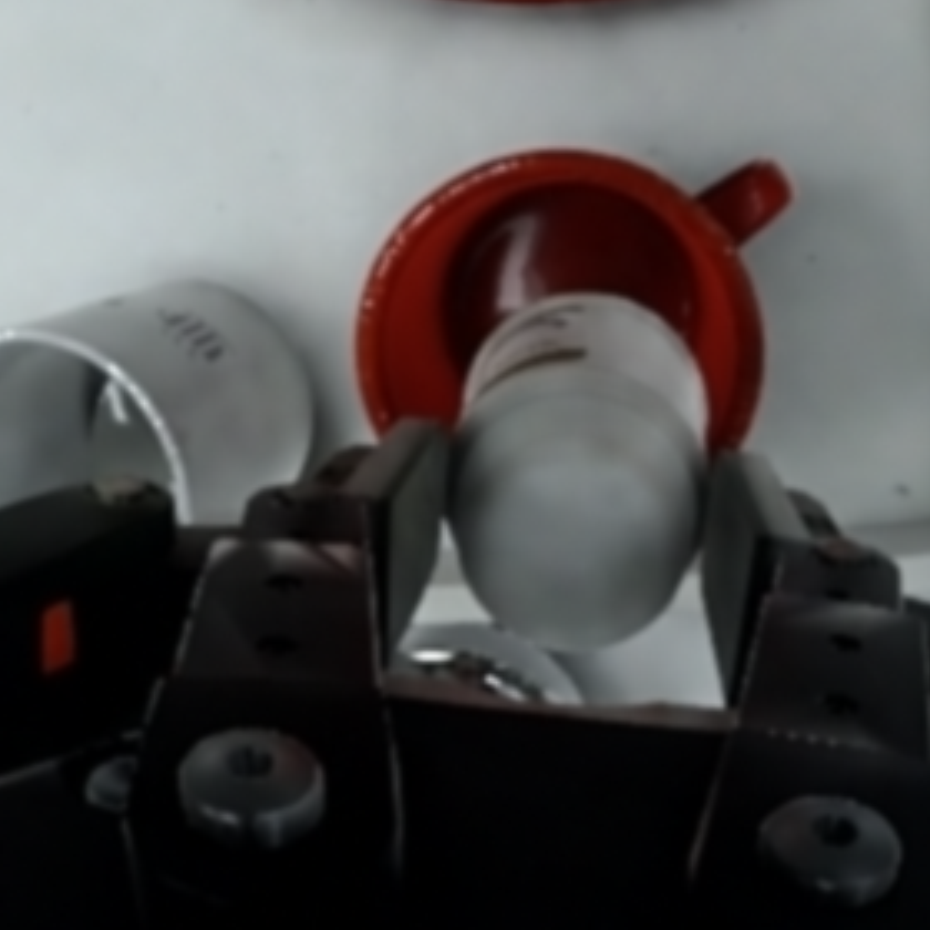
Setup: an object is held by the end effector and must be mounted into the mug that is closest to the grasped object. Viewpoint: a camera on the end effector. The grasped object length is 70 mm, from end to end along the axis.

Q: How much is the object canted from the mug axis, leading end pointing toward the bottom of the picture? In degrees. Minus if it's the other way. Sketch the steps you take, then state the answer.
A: Leading end at [585, 411]
50 mm back along its center line: [576, 503]
If it were straight, that would be at [578, 492]
The difference has a component of 10.9 px toward the bottom of the picture
At about 6.77 px/mm, that's 10.9 / 6.77 = 1.6 mm
Its tail end leans asin(1.6 / 50) = 2° that way, so its leading end points toward the top of the picture
So: -2

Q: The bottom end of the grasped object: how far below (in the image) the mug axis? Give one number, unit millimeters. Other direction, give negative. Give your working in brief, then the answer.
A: Leading end at [585, 411], mug at [557, 360]
Gap along the axis ≈ 32.0 mm
Pushed straight in, it lands at [588, 378]
Its miss has a component of 17.8 px toward the bottom of the picture
Scale that way ≈ 4.5 px/mm
Offset = 17.8 / 4.5 = 4.0 mm
So: +4.0

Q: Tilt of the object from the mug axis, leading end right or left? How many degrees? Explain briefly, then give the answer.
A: Leading end at [585, 411]
50 mm back along its center line: [576, 503]
If it were straight, that would be at [578, 492]
The difference has a component of 1.5 px left
At about 7.15 px/mm, that's 1.5 / 7.15 = 0.2 mm
Its tail end leans asin(0.2 / 50) = 0° that way
So: 0°

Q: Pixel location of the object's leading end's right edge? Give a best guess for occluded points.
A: [706, 411]

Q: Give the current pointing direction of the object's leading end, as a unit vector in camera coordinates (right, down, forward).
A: [0.00, -0.18, 0.98]
